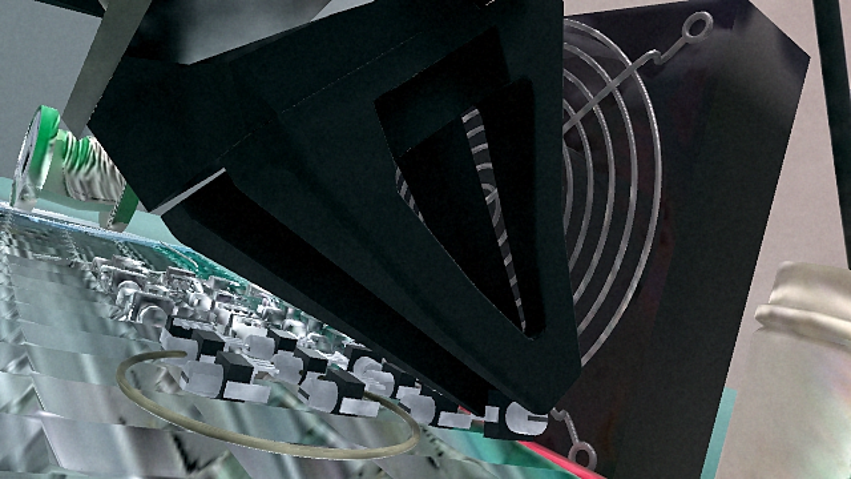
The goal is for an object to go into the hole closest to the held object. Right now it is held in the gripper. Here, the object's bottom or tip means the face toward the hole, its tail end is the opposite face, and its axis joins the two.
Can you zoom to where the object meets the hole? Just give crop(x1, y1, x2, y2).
crop(400, 229, 650, 479)
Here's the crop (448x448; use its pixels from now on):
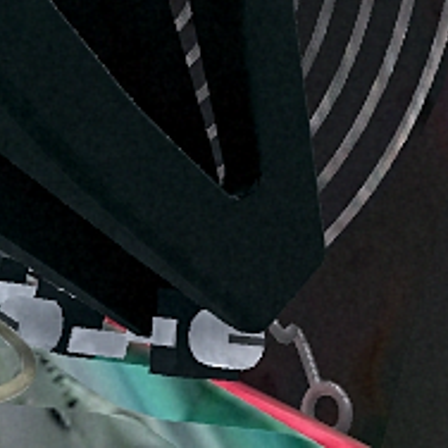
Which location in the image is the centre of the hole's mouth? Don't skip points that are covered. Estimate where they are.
[167, 394]
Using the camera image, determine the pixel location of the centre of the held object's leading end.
[193, 377]
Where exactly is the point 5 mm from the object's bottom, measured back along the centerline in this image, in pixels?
[196, 333]
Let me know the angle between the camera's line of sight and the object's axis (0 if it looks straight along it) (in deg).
88°
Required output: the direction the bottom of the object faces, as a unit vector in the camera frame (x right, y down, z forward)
[-0.10, 0.97, -0.22]
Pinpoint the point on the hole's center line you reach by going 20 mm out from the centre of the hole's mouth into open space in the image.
[213, 223]
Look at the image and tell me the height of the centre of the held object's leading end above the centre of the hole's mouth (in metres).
0.0022 m
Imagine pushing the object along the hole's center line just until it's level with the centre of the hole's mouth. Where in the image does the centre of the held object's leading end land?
[188, 395]
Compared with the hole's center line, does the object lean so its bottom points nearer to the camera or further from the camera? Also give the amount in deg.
nearer, 10°
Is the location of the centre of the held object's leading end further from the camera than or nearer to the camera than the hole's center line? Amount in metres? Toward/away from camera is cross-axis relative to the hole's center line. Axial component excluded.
further, 0.0025 m
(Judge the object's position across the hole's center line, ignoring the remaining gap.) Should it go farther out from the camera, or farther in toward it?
Farther in toward the camera, 2.5 mm.
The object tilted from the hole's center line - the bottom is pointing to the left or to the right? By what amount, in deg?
right, 11°
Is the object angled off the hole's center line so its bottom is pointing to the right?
yes
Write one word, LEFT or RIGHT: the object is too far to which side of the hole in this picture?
RIGHT
